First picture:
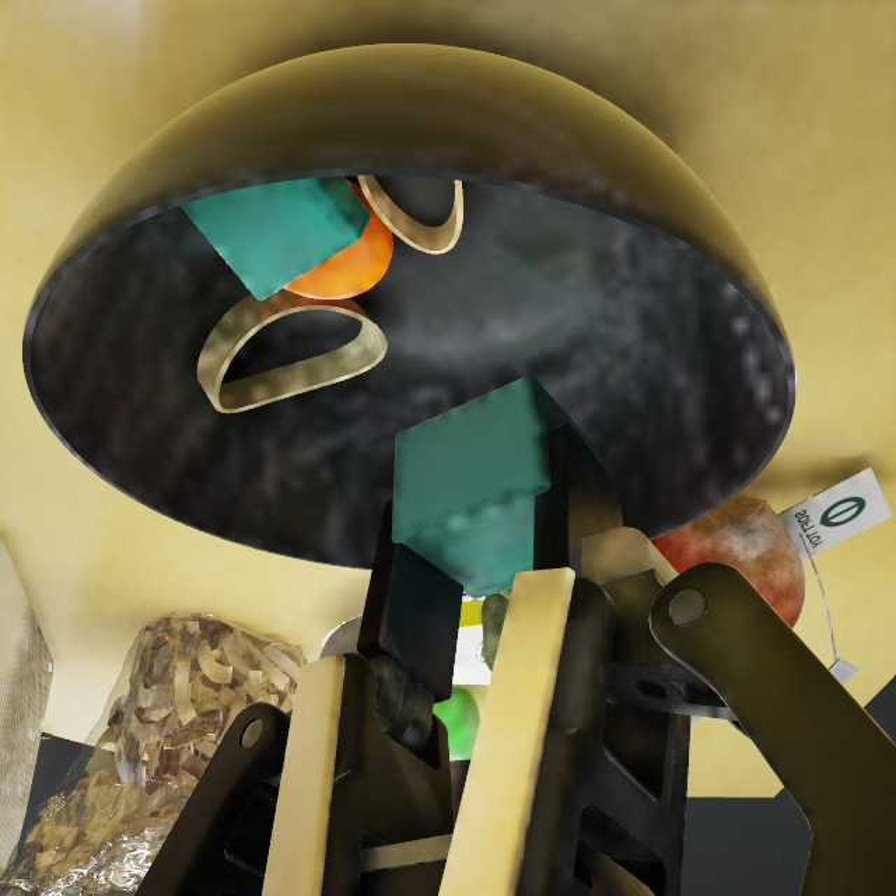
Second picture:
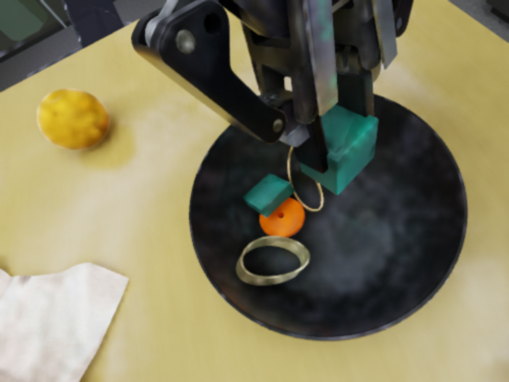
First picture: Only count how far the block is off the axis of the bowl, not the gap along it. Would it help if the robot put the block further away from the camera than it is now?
Yes
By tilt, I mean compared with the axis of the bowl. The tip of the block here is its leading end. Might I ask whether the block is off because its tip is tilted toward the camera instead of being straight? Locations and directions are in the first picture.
No
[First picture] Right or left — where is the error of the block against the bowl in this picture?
Right
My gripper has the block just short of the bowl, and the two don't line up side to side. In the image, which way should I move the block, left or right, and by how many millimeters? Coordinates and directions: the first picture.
Left, 20 mm
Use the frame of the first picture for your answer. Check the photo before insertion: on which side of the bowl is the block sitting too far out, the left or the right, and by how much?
The right, 20 mm
